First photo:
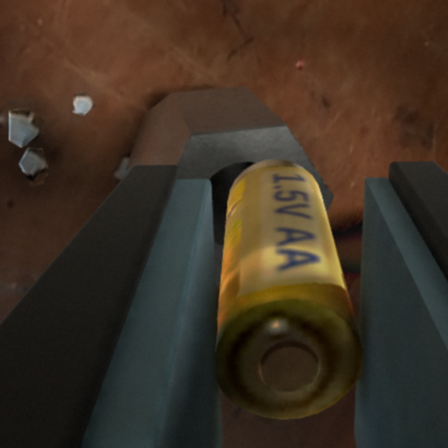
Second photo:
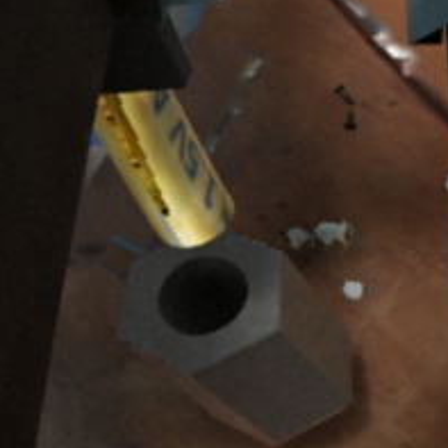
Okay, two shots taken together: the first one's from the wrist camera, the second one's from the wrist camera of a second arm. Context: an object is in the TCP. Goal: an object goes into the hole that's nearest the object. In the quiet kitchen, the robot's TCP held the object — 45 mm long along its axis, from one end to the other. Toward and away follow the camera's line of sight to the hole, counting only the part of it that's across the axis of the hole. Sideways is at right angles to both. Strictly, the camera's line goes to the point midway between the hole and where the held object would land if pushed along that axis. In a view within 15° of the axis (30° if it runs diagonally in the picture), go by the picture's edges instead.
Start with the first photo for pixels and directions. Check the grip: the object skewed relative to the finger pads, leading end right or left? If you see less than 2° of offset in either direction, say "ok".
ok
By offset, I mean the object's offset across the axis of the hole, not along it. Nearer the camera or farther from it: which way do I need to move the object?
Farther from it.
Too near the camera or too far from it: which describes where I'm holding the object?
Too near the camera.
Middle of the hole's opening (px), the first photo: [245, 209]
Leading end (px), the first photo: [274, 202]
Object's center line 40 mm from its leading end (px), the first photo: [287, 340]
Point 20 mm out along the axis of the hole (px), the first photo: [266, 247]
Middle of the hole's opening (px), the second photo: [199, 295]
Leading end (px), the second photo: [193, 219]
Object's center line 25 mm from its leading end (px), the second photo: [132, 113]
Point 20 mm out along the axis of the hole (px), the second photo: [154, 246]
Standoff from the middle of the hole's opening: 28.2 mm
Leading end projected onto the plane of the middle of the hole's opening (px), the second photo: [255, 292]
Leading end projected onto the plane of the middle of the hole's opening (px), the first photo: [242, 155]
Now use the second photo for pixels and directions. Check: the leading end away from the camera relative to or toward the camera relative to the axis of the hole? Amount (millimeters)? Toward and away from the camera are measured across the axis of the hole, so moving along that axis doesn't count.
Toward, 6.7 mm
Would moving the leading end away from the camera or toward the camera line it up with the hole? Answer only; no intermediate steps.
Away
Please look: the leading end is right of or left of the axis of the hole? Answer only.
Right
